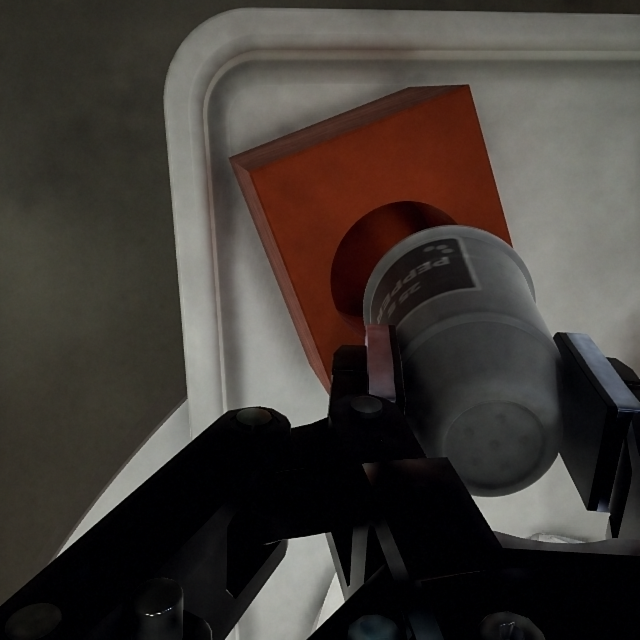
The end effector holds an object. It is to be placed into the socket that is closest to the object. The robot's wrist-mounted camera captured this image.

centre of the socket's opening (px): (403,276)
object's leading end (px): (447,306)
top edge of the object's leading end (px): (453,223)
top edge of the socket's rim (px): (405,201)
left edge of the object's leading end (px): (362,303)
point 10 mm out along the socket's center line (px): (413,283)
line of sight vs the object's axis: 22°
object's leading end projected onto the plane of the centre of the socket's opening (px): (405,277)
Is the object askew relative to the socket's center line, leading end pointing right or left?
right
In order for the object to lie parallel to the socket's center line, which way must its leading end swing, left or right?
left
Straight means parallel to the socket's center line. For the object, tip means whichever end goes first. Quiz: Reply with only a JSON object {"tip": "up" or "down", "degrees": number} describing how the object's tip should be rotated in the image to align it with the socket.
{"tip": "down", "degrees": 6}
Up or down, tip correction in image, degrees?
Down 6°
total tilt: 16°
